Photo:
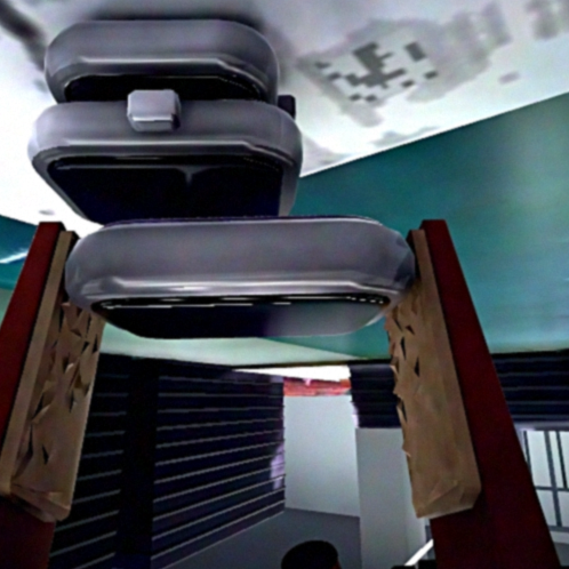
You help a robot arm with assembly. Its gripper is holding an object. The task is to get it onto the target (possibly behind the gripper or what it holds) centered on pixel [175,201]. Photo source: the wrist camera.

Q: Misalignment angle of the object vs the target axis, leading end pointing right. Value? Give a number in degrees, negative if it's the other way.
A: 0
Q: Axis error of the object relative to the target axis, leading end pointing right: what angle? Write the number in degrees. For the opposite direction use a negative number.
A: 0
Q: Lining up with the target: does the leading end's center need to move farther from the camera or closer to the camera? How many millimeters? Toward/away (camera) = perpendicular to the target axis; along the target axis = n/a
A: Farther, 15.0 mm
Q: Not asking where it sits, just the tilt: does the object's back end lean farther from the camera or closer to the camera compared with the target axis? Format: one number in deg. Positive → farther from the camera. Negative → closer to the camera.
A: -1
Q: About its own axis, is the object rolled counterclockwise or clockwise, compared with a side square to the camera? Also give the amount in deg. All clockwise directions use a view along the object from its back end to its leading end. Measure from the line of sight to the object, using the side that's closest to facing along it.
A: Counterclockwise, 2°
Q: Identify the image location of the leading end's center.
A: (242, 244)
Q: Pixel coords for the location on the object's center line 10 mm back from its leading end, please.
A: (243, 300)
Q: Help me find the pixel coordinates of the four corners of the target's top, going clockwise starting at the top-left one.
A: (29, 161), (287, 158), (278, 229), (95, 231)
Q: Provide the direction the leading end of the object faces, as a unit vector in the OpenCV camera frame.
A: [-0.02, -0.97, 0.25]
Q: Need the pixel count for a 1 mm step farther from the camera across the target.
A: 1.9
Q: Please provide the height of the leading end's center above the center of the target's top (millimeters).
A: 13.7 mm
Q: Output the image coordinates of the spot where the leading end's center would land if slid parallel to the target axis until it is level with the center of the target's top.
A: (242, 171)
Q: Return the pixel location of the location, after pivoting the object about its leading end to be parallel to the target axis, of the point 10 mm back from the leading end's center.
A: (242, 300)
